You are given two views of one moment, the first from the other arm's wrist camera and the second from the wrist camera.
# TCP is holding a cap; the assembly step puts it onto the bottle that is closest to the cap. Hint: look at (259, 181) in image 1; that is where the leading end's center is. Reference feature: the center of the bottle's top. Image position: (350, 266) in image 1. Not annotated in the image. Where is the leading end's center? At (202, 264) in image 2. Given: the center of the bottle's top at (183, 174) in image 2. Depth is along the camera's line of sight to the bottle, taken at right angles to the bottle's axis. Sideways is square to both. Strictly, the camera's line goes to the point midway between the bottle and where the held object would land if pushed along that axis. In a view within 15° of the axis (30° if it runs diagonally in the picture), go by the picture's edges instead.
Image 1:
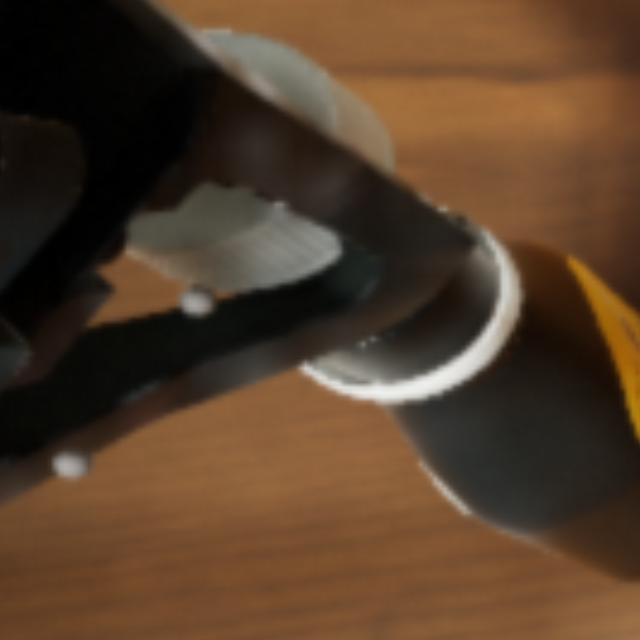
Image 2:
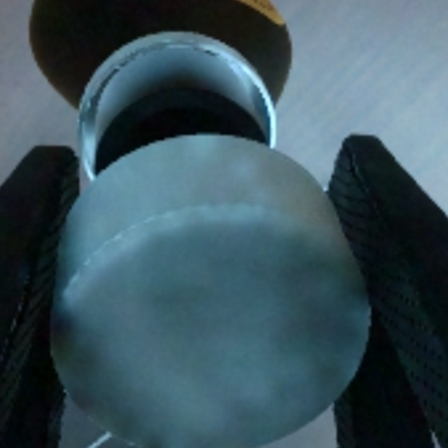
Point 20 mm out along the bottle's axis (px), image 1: (271, 213)
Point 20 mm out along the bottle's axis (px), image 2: (195, 250)
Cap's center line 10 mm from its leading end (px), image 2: (210, 321)
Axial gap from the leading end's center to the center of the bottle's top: 26.6 mm
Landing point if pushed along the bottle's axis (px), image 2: (184, 158)
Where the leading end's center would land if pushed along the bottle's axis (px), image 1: (366, 255)

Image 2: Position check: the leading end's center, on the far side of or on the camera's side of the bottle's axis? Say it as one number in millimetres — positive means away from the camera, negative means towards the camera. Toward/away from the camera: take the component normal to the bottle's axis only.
-2.4

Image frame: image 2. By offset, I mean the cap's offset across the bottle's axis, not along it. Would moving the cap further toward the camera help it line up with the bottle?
No

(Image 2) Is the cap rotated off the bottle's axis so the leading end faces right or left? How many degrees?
Right, 1°

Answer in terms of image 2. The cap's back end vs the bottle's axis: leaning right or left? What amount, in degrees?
Left, 1°

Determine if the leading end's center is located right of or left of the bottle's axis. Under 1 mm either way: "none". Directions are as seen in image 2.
none

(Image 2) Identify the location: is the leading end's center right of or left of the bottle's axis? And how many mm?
Right, 0.5 mm

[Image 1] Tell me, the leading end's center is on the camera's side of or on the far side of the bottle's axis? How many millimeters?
Camera's side, 0.3 mm

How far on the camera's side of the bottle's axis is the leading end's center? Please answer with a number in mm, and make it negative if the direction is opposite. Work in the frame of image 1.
0.3
